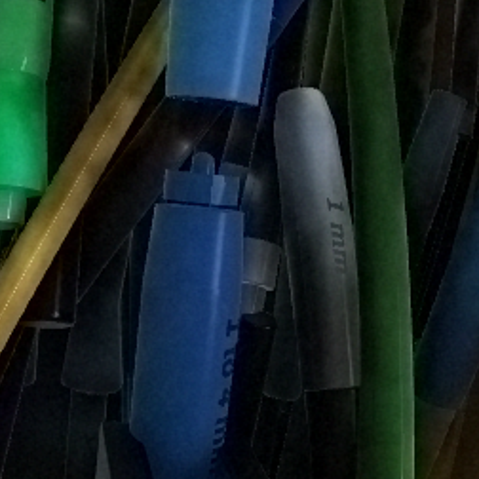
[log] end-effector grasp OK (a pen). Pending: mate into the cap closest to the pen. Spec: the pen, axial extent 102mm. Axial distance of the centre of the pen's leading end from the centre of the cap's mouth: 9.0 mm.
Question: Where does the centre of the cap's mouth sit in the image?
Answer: (211, 100)
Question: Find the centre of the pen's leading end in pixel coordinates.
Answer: (204, 152)
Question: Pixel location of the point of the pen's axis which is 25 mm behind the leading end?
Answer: (191, 293)
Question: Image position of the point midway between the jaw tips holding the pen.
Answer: (165, 476)
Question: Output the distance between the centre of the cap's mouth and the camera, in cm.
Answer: 15.7 cm
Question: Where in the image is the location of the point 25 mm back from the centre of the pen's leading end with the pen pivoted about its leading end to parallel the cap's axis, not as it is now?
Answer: (188, 292)
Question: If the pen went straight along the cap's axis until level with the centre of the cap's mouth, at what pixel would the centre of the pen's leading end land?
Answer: (209, 101)
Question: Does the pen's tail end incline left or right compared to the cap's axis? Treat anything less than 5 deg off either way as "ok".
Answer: ok
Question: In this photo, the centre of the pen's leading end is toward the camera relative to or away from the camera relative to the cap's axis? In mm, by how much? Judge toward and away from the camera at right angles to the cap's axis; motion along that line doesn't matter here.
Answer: Can't tell exactly from this view: probably between 14 mm toward and 7 mm away. I'd look again from closer, or from another side.
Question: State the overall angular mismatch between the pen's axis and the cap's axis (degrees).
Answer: 1
